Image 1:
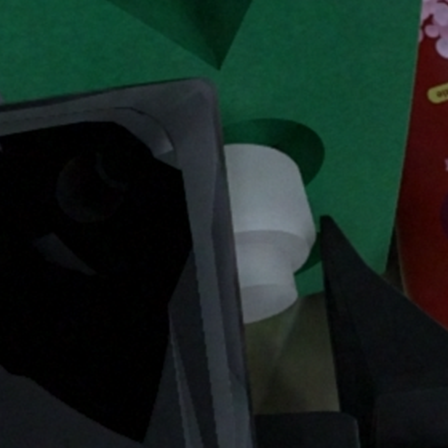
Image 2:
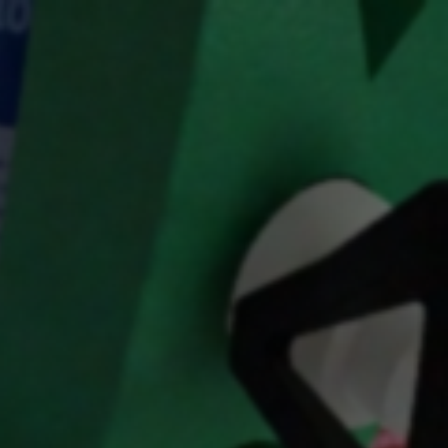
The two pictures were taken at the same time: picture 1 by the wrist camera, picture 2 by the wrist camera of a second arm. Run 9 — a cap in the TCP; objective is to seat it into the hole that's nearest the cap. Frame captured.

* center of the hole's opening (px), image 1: (248, 171)
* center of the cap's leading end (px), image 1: (222, 195)
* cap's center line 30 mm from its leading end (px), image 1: (244, 294)
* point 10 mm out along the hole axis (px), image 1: (256, 201)
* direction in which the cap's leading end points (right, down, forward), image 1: [-0.18, -0.83, 0.53]
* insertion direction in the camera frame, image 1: [-0.19, -0.83, 0.52]
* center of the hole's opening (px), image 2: (311, 276)
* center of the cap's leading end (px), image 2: (310, 283)
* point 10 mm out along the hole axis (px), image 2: (345, 301)
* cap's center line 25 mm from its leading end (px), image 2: (399, 352)
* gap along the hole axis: 7 mm
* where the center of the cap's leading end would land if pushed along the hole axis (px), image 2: (287, 267)
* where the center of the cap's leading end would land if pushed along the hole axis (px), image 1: (217, 175)
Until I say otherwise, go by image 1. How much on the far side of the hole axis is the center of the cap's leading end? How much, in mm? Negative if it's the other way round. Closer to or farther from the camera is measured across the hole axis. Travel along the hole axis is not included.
-2
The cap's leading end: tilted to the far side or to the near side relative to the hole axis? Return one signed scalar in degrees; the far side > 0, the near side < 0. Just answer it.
0
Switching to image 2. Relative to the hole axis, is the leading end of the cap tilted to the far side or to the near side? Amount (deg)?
far side, 1°
